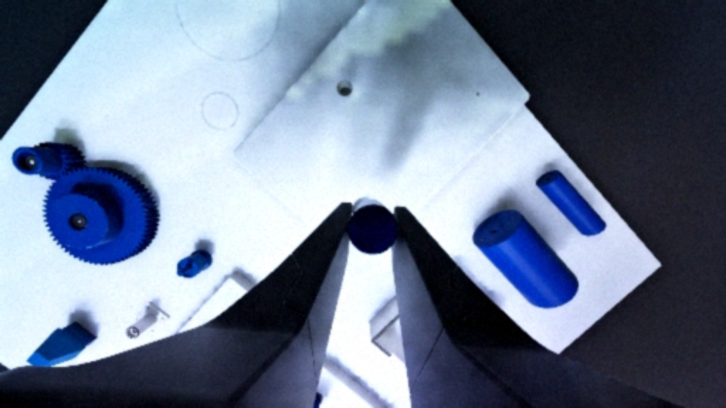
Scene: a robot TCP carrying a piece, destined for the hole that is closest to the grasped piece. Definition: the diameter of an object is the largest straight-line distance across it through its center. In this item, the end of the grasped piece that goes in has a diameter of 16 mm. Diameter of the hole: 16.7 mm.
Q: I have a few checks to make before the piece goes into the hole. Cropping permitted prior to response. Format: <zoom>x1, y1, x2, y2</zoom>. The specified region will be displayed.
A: <zoom>280, 160, 430, 310</zoom>
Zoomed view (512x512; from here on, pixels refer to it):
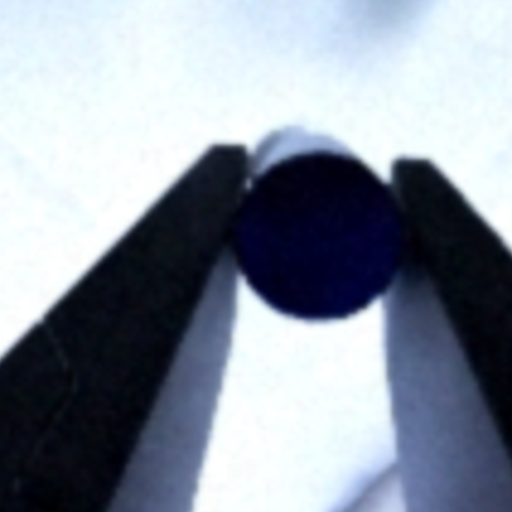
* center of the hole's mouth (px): [294, 170]
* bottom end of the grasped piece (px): [311, 185]
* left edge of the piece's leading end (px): [258, 185]
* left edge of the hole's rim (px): [248, 170]
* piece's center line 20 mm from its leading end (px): [312, 200]
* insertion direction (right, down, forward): [-0.03, -0.15, 0.99]
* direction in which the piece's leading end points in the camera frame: [0.02, -0.05, 1.00]
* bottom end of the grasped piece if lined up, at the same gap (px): [302, 202]
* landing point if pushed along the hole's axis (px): [301, 156]
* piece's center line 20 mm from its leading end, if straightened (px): [321, 215]

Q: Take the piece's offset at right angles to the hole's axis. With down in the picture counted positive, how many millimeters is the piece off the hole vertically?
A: -3 mm

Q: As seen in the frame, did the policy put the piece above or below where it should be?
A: Above

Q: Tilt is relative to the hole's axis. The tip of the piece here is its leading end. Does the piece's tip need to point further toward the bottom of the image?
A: No

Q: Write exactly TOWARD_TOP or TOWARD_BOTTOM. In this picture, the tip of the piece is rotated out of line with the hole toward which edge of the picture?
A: TOWARD_BOTTOM

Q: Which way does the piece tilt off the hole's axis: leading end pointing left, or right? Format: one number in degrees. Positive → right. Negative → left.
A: 3
